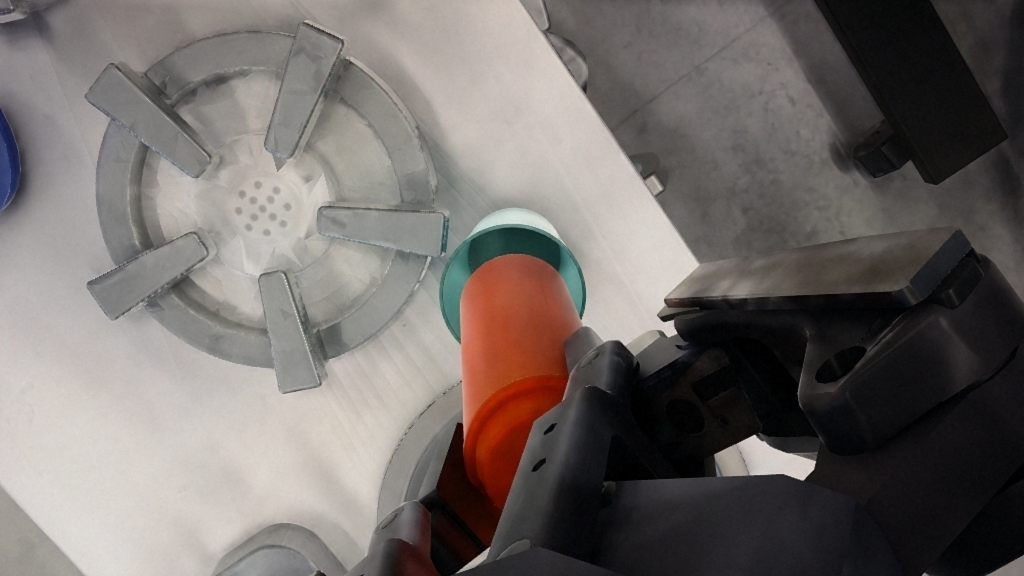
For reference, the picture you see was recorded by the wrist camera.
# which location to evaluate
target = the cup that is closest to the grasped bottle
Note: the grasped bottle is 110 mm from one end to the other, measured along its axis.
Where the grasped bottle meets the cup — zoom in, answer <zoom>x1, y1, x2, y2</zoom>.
<zoom>420, 140, 720, 440</zoom>
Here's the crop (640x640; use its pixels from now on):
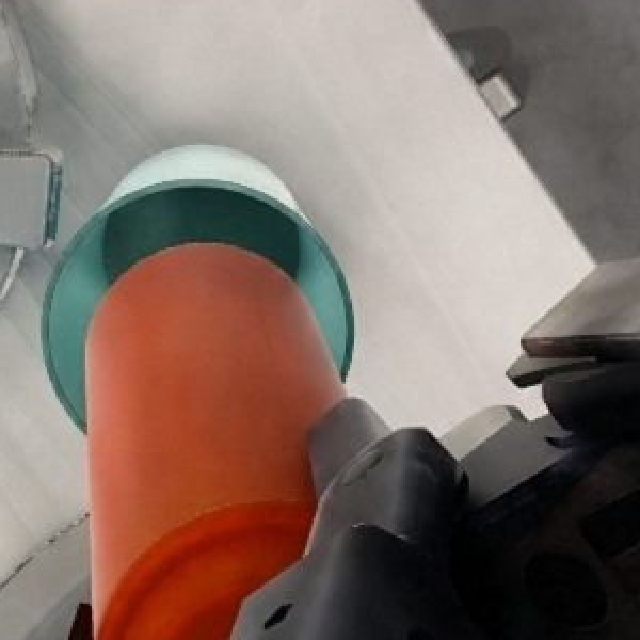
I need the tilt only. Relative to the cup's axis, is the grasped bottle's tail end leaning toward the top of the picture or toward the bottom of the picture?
down
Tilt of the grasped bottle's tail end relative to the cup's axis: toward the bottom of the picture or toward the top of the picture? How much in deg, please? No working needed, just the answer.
down, 7°
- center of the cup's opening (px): [197, 334]
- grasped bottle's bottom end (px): [202, 351]
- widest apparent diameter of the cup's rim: 298 px
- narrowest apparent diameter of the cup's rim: 287 px
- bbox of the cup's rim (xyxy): [49, 187, 346, 475]
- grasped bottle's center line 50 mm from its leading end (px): [236, 509]
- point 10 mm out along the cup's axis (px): [196, 351]
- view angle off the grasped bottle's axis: 22°
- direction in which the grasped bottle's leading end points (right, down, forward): [-0.08, -0.35, 0.93]
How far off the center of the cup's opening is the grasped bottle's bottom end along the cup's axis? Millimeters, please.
Unclear when looking along the axis: about 7 to 34 mm. A side view would help.
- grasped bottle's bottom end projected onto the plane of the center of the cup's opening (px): [202, 332]
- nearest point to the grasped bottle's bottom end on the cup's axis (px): [196, 352]
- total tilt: 9°
